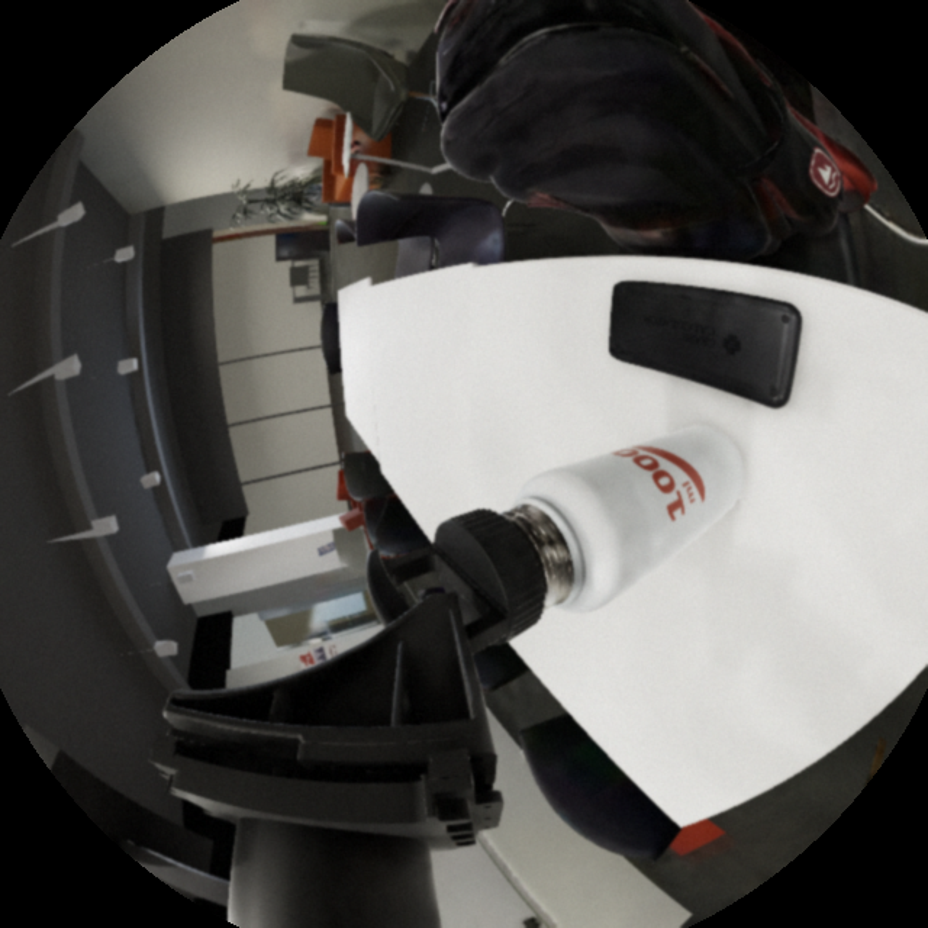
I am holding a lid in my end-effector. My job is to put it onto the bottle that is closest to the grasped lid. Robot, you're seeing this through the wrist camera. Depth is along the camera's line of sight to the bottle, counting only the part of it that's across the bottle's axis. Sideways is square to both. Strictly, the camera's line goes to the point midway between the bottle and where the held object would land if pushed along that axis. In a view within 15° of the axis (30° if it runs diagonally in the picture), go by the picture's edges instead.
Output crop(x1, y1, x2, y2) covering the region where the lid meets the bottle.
crop(310, 370, 600, 660)
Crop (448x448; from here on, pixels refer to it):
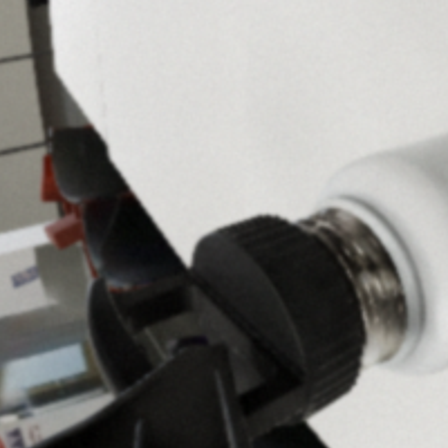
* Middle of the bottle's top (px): [314, 301]
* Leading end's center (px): [294, 308]
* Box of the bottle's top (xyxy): [271, 224, 367, 375]
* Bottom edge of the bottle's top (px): [345, 376]
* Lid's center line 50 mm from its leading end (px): [161, 368]
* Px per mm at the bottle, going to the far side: 1.3
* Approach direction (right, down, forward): [0.88, -0.21, 0.43]
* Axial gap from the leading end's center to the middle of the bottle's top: 11 mm
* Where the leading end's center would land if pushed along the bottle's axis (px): [319, 298]
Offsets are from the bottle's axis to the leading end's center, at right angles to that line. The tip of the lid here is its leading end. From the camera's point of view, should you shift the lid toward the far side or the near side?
The far side
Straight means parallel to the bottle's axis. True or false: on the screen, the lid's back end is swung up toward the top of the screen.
False
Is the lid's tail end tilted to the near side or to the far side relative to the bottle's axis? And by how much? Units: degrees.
Near side, 3°
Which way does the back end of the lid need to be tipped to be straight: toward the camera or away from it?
The back end needs to be tipped away from the camera.
